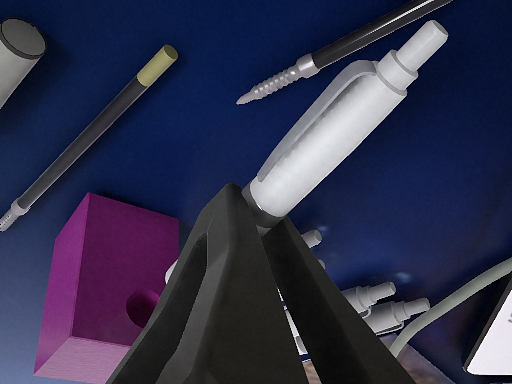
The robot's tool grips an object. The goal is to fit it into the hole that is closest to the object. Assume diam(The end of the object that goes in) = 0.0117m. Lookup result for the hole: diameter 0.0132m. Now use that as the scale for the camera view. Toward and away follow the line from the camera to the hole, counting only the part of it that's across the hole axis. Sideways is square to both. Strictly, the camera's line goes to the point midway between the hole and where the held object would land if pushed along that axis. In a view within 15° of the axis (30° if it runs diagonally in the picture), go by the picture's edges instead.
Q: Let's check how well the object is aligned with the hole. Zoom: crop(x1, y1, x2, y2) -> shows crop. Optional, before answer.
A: crop(110, 230, 250, 370)
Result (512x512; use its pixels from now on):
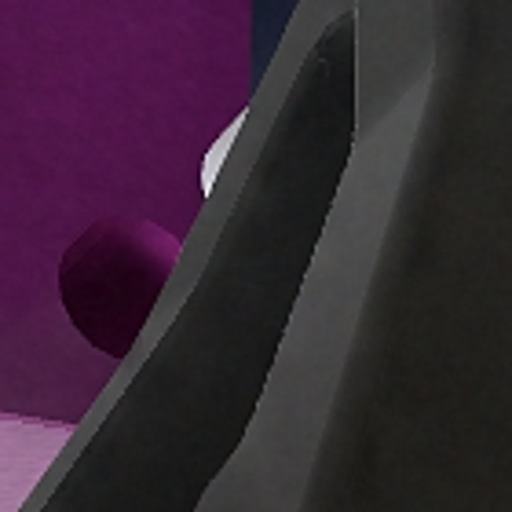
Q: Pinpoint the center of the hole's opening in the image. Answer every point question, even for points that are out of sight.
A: (132, 287)
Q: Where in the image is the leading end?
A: (267, 194)
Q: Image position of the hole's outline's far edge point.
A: (181, 243)
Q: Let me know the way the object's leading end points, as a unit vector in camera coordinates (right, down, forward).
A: [-0.57, 0.59, 0.57]
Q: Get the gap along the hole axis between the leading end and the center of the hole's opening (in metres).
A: 0.020
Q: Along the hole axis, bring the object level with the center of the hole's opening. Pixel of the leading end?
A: (155, 294)
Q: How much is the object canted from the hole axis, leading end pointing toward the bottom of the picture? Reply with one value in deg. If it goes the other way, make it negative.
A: 2
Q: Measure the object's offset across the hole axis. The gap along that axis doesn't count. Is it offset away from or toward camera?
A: Away
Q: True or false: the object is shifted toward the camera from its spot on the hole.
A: False
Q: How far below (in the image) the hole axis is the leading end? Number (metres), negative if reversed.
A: 0.002
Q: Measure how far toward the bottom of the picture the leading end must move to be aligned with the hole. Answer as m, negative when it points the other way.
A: -0.002
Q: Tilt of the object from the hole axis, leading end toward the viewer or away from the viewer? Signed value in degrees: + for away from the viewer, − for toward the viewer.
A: -5
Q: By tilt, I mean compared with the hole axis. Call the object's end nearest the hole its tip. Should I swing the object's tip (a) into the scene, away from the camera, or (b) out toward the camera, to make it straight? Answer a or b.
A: a
